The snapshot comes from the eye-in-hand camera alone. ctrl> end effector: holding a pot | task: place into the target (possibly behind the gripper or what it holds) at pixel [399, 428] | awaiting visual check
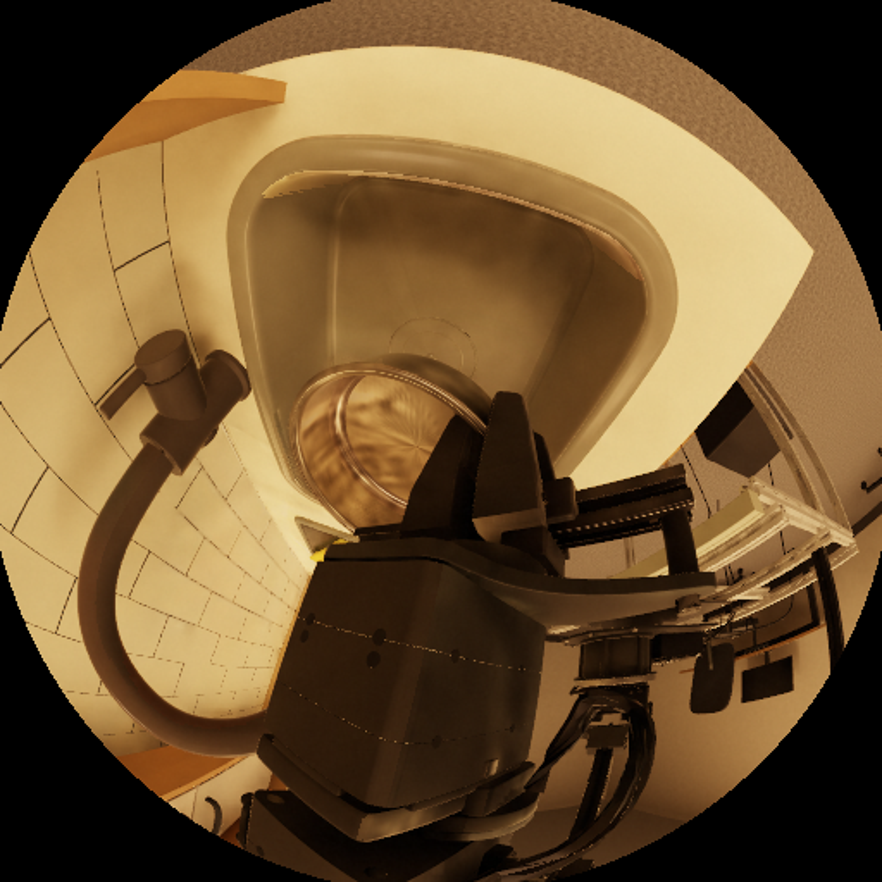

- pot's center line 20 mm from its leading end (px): [398, 472]
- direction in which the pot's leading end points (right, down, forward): [0.34, -0.54, 0.77]
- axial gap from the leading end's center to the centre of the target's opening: 11.2 mm
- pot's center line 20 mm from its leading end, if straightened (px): [405, 480]
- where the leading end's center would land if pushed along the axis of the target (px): [423, 427]

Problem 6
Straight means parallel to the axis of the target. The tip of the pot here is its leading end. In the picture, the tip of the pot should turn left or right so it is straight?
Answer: left

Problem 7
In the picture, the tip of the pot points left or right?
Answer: right

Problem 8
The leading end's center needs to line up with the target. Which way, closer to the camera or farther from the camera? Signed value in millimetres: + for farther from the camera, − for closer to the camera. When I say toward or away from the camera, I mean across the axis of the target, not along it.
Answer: 6.6

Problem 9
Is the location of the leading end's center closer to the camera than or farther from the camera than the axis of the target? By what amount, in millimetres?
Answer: 6.6 mm closer

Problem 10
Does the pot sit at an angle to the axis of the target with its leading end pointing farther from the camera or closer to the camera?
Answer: farther

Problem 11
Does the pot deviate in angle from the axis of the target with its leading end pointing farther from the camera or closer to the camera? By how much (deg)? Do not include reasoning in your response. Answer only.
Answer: 8° farther
